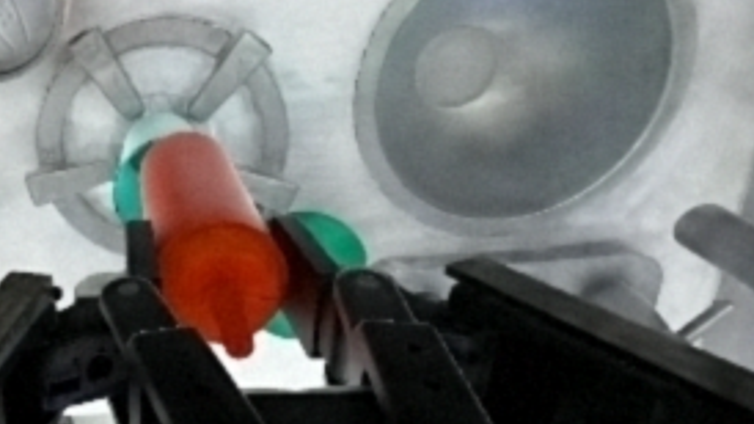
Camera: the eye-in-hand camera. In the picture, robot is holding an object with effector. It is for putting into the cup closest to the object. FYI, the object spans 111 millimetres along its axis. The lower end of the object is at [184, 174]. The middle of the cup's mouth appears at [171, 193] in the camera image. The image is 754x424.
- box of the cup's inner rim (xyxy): [116, 139, 227, 243]
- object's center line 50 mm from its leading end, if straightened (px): [201, 226]
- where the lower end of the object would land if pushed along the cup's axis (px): [180, 162]

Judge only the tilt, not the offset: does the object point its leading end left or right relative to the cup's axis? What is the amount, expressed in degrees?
0 degrees

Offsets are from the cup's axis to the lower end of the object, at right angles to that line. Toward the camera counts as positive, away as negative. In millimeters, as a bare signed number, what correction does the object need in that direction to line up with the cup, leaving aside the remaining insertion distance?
-12

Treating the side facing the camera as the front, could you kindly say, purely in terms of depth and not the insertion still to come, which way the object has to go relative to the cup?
Toward the back
